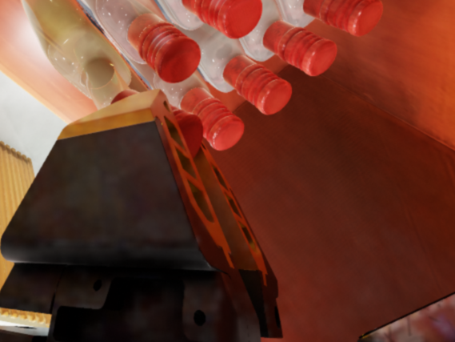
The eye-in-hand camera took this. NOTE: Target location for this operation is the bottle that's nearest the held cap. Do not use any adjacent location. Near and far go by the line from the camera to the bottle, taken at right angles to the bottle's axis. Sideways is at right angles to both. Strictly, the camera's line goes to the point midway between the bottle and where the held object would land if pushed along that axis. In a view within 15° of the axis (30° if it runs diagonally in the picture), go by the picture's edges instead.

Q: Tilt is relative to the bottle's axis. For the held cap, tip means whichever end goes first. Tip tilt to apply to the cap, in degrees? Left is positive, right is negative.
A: -21°

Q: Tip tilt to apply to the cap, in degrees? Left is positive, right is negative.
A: -21°

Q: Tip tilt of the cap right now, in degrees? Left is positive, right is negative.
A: +21°

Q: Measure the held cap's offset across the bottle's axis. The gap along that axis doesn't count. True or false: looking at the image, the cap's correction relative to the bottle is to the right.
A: False

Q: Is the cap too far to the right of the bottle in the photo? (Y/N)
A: Y

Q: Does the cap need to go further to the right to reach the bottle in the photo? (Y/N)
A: N
